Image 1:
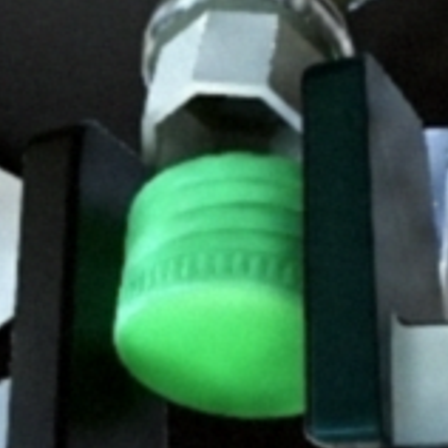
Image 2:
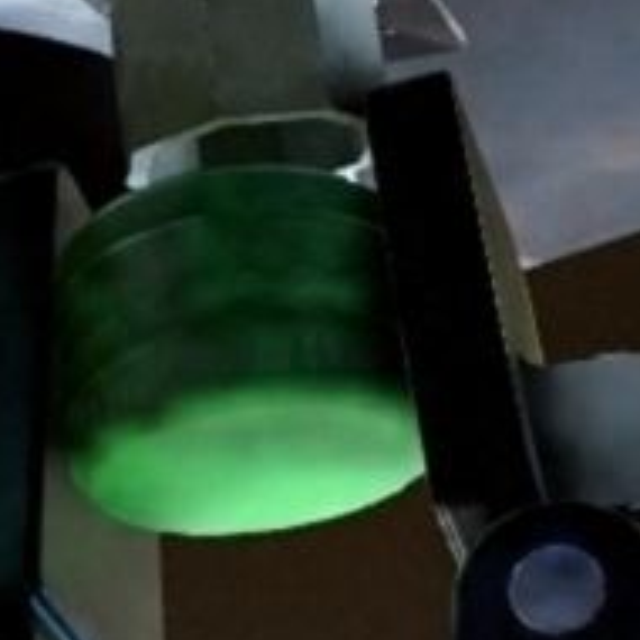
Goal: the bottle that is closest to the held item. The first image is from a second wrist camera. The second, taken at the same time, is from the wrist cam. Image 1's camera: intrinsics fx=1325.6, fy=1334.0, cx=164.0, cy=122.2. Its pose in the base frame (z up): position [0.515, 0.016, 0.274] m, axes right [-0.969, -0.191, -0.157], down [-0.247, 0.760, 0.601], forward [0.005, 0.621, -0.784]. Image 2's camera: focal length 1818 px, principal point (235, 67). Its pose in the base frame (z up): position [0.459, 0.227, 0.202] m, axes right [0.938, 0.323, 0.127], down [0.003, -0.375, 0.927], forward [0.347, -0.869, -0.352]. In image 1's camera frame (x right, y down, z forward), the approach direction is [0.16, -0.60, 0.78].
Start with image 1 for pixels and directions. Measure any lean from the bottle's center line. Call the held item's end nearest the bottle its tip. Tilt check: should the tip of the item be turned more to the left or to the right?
right
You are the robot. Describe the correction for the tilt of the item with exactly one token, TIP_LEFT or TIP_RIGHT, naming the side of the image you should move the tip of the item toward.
TIP_RIGHT
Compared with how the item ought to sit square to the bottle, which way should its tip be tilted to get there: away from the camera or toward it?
Away from the camera
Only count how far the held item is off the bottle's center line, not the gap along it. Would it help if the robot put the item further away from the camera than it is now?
No
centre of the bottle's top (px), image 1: (228, 155)
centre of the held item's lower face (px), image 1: (251, 220)
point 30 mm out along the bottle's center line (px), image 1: (189, 358)
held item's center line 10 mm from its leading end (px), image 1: (244, 299)
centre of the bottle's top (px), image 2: (259, 158)
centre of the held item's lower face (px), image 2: (231, 244)
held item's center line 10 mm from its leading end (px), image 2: (248, 374)
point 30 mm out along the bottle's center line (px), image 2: (317, 572)
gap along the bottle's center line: 7.1 mm
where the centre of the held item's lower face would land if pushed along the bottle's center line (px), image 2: (218, 150)
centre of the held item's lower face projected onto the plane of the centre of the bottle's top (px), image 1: (258, 177)
